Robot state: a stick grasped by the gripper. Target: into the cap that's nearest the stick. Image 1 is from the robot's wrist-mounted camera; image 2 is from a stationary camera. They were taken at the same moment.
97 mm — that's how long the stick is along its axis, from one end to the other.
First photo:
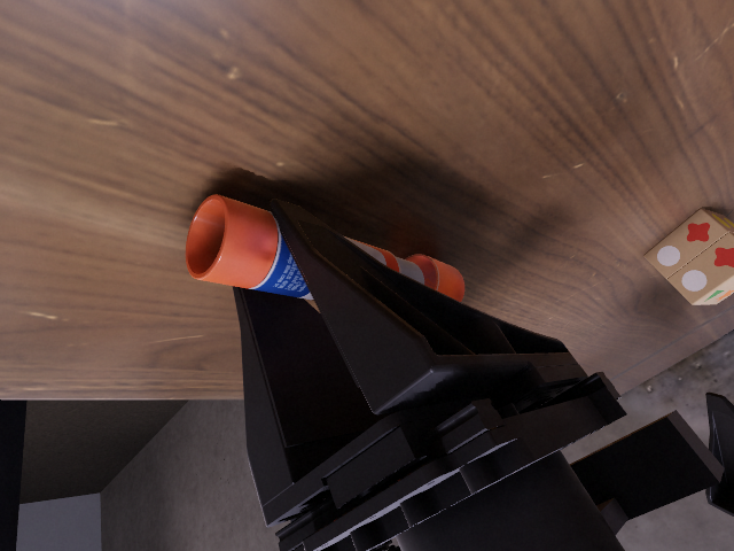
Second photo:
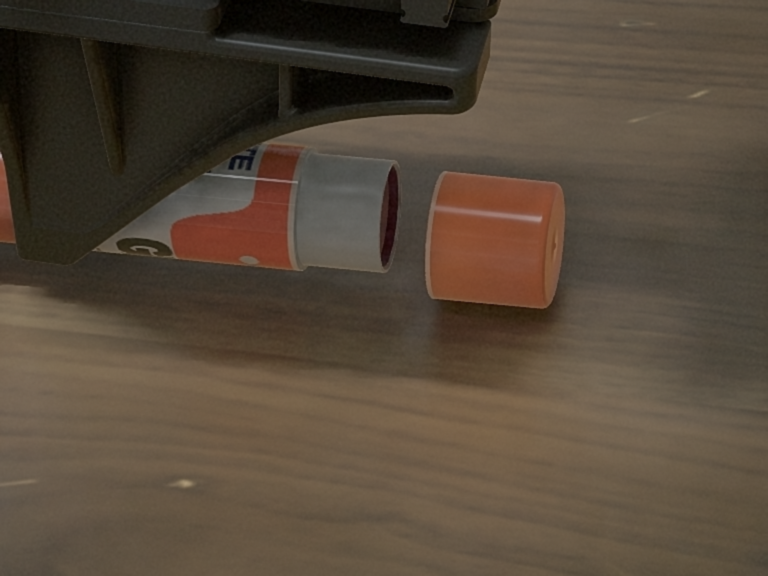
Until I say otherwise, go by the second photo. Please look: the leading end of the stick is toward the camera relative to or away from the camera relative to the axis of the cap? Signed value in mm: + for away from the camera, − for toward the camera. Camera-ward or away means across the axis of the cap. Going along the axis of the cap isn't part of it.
-3.8

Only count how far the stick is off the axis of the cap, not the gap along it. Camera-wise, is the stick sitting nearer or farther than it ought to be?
nearer

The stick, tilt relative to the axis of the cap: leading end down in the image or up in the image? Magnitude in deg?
0°
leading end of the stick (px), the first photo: (403, 286)
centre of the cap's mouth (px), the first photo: (414, 281)
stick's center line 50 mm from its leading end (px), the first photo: (321, 265)
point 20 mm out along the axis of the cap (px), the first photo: (387, 272)
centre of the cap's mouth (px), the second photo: (438, 234)
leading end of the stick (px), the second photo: (390, 216)
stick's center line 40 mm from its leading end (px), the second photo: (208, 199)
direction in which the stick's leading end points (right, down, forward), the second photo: [0.98, 0.10, -0.18]
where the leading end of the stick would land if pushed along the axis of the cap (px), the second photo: (436, 221)
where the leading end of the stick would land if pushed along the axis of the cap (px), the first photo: (416, 290)

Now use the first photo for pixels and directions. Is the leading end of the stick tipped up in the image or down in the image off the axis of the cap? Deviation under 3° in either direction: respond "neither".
neither
